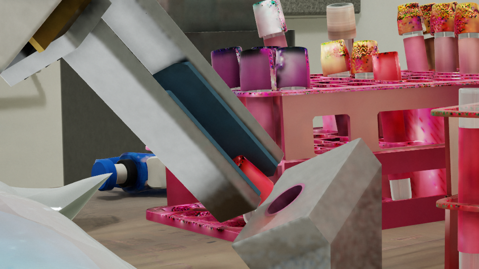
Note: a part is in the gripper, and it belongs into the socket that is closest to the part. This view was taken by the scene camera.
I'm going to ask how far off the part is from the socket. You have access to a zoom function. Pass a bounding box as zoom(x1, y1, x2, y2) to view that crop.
zoom(210, 160, 310, 260)
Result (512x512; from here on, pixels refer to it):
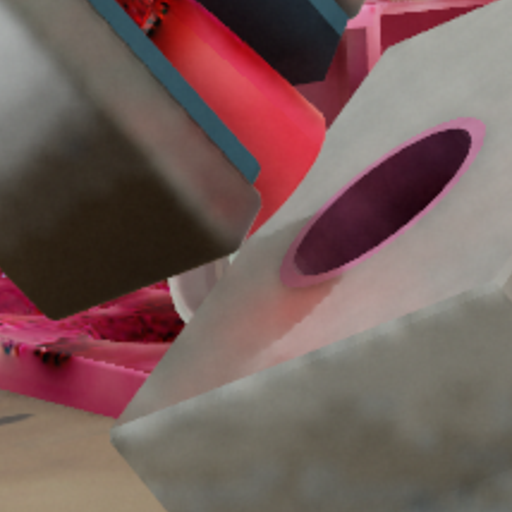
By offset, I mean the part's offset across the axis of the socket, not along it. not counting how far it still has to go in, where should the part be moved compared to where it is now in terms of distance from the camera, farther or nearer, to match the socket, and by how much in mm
farther, 2.7 mm
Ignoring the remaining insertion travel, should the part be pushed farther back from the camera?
Yes.
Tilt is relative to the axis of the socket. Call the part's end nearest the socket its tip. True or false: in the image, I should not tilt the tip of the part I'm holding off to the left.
False
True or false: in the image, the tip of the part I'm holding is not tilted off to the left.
True
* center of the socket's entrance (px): (381, 201)
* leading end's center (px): (257, 190)
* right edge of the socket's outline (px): (469, 131)
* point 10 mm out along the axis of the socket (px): (300, 99)
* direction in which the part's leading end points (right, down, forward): [0.70, 0.67, 0.25]
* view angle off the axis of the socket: 73°
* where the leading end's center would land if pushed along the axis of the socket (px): (318, 266)
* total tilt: 8°
